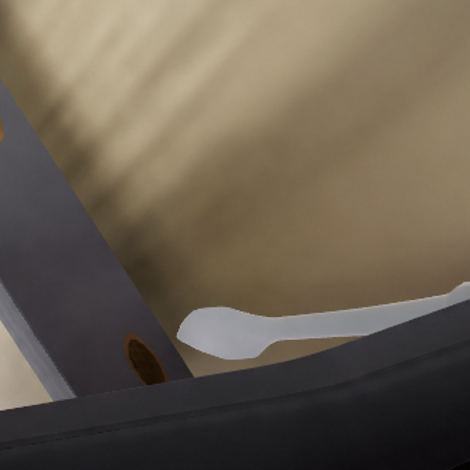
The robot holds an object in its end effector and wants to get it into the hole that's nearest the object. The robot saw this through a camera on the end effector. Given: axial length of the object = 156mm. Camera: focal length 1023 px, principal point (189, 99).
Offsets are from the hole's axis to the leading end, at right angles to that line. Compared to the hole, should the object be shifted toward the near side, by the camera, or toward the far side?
Toward the far side, 3.6 mm.
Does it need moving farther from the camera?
Yes.
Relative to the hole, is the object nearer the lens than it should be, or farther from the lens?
Nearer
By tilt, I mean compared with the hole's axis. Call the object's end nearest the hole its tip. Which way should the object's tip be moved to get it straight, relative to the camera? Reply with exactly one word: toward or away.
away
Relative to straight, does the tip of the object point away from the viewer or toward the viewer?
toward
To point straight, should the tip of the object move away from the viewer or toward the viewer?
away
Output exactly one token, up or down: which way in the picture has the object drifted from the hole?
up
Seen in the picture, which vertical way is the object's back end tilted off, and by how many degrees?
Up, 6°
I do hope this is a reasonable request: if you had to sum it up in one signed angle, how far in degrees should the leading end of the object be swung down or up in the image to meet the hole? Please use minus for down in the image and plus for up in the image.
+6°
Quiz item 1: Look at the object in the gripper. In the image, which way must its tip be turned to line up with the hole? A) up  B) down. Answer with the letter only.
A
